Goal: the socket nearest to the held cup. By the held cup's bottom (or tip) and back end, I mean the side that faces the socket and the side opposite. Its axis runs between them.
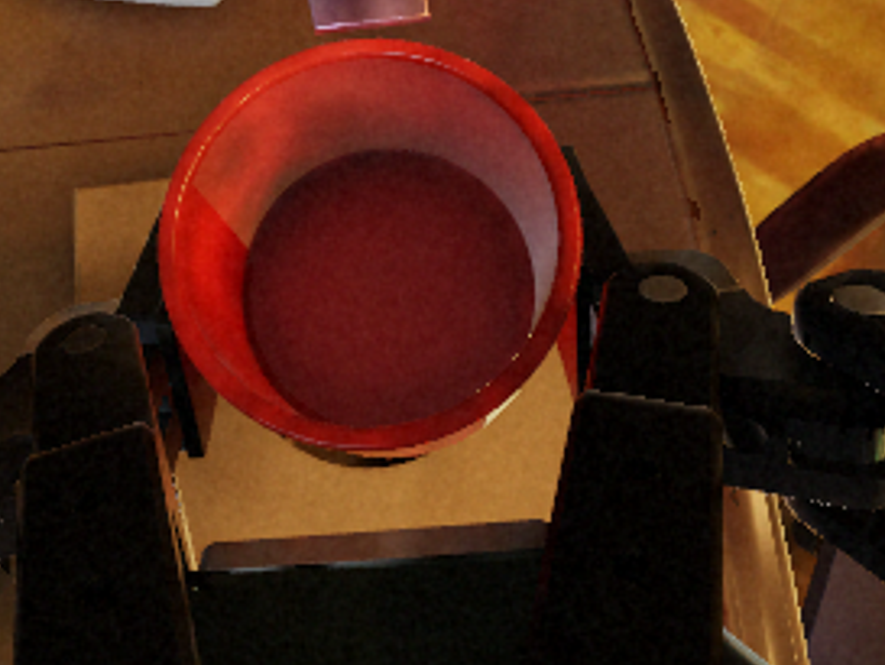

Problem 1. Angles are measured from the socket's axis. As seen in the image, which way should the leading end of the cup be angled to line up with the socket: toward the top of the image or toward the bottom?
bottom

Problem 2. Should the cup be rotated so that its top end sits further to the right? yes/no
yes

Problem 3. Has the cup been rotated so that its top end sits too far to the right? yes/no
no

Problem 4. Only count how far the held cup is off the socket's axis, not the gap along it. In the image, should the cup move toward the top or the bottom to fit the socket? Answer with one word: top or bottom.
top

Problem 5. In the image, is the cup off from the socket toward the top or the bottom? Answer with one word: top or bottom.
bottom

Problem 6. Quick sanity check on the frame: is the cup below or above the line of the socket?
Below
